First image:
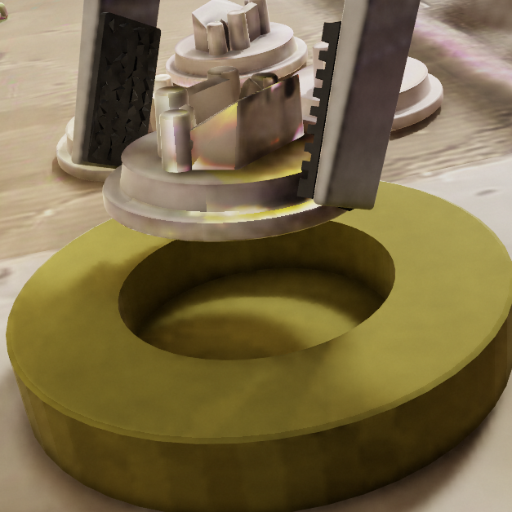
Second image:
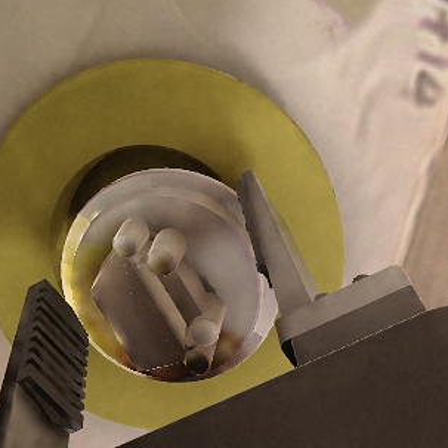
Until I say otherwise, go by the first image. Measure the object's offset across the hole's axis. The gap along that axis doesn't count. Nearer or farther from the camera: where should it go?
nearer

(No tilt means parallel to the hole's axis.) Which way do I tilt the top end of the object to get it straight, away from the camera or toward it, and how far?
Toward the camera, 5 degrees

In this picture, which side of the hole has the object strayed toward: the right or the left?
It has strayed toward the left.

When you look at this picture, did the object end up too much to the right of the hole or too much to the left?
left

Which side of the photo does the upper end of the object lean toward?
The right.
